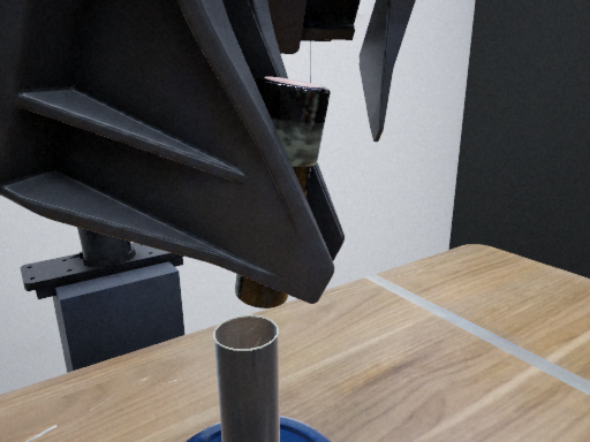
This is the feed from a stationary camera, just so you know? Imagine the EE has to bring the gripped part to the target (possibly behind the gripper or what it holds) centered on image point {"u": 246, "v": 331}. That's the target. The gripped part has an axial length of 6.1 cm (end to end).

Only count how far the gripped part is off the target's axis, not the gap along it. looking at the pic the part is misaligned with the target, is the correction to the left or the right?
to the left
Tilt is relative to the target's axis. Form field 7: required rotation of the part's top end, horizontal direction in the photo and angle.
Left, 9°
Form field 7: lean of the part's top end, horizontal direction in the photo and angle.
Right, 9°
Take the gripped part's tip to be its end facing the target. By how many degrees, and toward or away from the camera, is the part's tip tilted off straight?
6 degrees, away from the camera.
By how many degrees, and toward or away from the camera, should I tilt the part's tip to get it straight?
6 degrees, toward the camera.
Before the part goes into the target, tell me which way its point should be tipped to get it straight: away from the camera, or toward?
Toward
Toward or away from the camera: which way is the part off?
Away from the camera
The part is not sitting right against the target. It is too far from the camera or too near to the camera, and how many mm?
Too far from the camera, by 4.4 mm.
